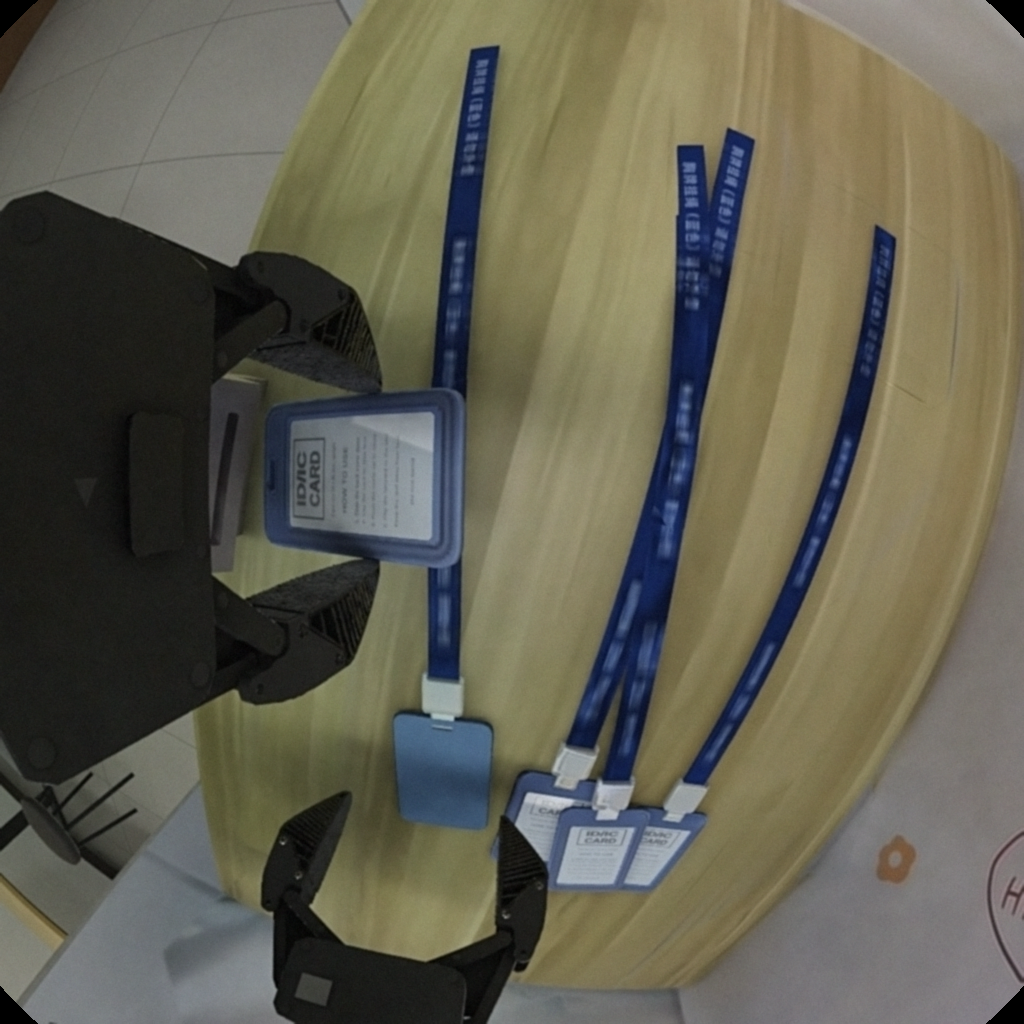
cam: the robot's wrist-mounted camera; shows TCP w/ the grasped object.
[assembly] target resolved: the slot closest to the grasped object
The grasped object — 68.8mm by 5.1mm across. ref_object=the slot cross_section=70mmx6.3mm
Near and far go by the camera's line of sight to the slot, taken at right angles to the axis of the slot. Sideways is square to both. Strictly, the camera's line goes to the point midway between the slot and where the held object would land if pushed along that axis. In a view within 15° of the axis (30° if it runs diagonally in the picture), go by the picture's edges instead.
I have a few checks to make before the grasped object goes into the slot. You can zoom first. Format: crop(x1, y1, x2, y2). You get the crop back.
crop(120, 330, 570, 780)
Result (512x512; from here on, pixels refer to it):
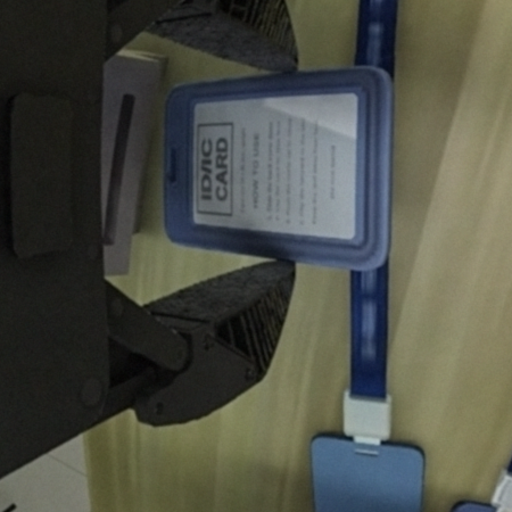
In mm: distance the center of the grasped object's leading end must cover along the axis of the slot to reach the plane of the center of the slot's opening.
15.2 mm
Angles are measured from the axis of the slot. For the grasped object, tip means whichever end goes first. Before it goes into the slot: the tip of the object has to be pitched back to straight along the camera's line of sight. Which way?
Away from the lens
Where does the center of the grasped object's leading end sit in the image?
(166, 164)
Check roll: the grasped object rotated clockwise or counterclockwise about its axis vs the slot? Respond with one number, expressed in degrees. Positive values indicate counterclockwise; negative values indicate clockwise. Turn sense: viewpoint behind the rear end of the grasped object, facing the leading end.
1
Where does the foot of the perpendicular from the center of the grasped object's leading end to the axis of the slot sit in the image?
(128, 182)
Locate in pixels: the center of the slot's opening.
(116, 172)
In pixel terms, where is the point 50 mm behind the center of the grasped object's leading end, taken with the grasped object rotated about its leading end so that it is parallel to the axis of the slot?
(223, 201)
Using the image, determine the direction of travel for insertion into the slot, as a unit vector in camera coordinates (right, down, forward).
[-0.79, -0.33, 0.52]
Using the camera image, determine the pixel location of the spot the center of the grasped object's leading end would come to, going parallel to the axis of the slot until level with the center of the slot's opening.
(152, 155)
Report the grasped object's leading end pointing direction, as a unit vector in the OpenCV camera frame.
[-0.94, -0.06, 0.35]
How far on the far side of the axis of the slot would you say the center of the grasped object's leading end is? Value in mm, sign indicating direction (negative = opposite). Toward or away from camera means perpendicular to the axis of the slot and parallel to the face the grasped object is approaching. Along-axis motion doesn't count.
10.8
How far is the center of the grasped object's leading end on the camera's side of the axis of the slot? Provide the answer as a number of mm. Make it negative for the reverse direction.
-10.8
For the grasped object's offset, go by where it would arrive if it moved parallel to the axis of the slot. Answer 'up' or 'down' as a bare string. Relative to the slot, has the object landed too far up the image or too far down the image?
up
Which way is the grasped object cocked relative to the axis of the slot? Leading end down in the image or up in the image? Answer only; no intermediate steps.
Down
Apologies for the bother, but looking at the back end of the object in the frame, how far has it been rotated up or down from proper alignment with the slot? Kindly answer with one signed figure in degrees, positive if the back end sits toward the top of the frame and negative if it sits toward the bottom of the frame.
+20°
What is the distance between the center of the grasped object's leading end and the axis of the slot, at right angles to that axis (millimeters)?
19.0 mm
